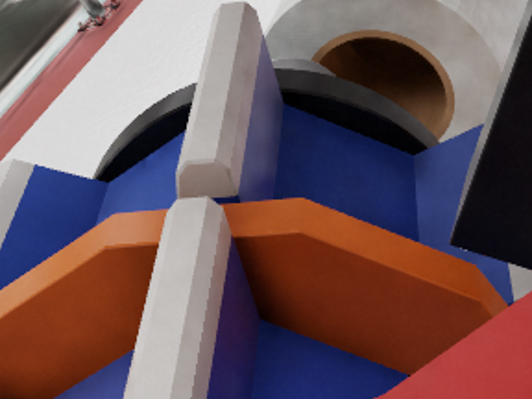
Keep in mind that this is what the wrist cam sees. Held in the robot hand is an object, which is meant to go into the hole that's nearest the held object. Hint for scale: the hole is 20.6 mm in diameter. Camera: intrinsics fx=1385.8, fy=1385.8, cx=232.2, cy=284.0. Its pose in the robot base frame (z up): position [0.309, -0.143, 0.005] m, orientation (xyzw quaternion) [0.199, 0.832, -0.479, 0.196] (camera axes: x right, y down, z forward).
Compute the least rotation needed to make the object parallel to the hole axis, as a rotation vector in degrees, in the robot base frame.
[-2, 1, -14]

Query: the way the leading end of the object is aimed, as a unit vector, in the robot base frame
[-0.24, -0.97, -0.03]

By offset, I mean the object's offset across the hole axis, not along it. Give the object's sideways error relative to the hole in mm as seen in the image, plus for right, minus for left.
-11.4 mm

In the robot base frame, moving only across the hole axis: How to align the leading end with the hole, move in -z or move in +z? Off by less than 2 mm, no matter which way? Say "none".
-z

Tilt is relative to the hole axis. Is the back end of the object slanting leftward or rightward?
It slants rightward.

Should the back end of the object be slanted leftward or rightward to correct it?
It should be slanted leftward.

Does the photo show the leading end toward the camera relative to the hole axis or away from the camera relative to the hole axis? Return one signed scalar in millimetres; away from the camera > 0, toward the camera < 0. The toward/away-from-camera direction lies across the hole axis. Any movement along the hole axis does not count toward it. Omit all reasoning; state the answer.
5.0

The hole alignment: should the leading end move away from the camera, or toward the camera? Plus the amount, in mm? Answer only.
5.0 mm toward

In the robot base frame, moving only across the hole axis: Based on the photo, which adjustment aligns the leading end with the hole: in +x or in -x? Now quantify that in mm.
10.1 mm -x

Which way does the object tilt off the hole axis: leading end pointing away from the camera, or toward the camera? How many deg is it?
12° away

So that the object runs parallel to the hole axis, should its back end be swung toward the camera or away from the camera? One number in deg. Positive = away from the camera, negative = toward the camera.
12
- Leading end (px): [291, 109]
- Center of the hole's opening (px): [377, 96]
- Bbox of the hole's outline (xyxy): [311, 37, 446, 153]
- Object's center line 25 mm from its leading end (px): [283, 190]
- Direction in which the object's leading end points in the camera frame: [0.08, -0.55, 0.83]
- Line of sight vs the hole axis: 36°
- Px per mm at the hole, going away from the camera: 5.5
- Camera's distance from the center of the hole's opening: 21.1 cm
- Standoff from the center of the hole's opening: 3.9 mm
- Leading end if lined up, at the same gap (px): [372, 111]
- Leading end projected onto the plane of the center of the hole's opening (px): [297, 94]
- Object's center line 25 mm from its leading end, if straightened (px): [247, 211]
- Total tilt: 15°
